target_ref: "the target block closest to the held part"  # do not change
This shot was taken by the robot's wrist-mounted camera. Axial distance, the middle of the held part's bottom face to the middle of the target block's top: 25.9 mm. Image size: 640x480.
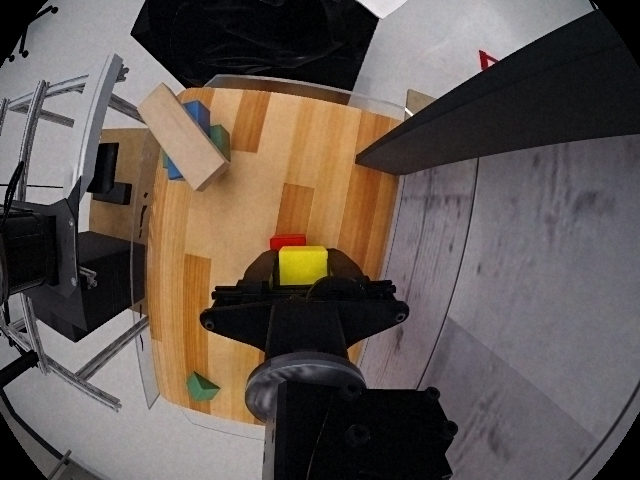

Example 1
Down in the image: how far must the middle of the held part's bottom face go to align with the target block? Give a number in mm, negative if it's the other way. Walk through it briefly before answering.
Leading end at (302, 266), target block at (288, 255)
Gap along the axis ≈ 25.9 mm
Pushed straight on, it lands at (302, 258)
Its miss has a component of 3.5 px down in the image
Scale that way ≈ 1.19 px/mm
Offset = 3.5 / 1.19 = 2.9 mm
=> -2.9

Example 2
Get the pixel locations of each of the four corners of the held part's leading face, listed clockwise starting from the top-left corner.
(282, 246), (323, 246), (323, 285), (282, 286)

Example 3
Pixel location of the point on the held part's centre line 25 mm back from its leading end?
(303, 273)

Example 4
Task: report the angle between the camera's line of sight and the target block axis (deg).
12°

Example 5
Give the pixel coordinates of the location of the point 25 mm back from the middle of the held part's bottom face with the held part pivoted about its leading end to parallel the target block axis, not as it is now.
(303, 275)
